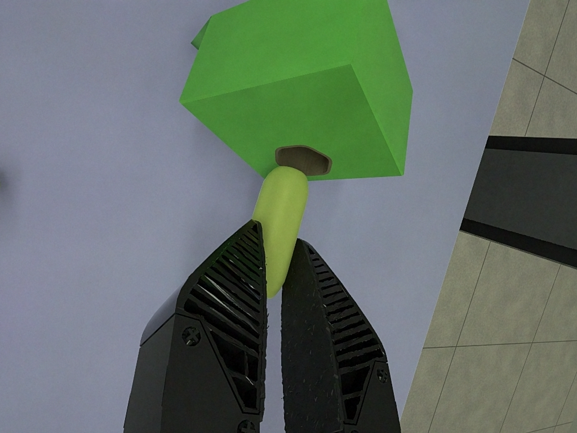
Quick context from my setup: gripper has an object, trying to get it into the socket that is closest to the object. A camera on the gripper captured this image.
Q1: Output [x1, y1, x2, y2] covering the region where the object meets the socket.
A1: [230, 110, 410, 290]
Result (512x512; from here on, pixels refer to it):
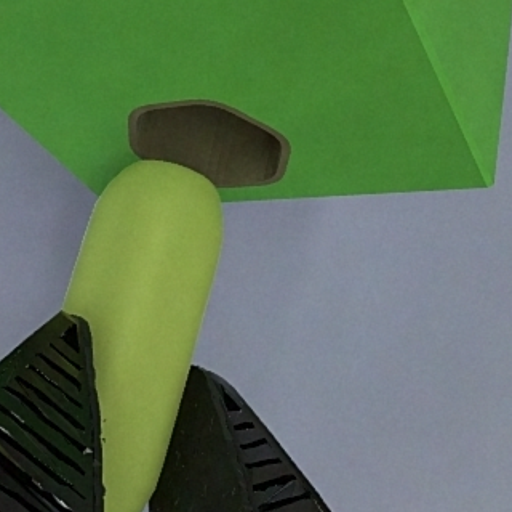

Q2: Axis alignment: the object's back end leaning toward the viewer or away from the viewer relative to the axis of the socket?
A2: away

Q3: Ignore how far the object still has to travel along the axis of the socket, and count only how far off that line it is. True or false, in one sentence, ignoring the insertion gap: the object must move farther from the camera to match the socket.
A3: False, it must not move farther from the camera.

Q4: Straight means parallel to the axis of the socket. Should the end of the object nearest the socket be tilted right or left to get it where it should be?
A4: left

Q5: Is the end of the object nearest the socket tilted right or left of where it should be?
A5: right

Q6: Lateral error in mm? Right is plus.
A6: -4 mm

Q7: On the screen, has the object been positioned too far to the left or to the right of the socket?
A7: It has been positioned too far to the left.
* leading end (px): (173, 178)
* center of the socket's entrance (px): (207, 147)
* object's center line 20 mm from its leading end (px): (136, 304)
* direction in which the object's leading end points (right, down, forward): [0.27, -0.93, 0.24]
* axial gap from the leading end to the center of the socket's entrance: 5 mm
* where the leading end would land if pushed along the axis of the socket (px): (180, 148)
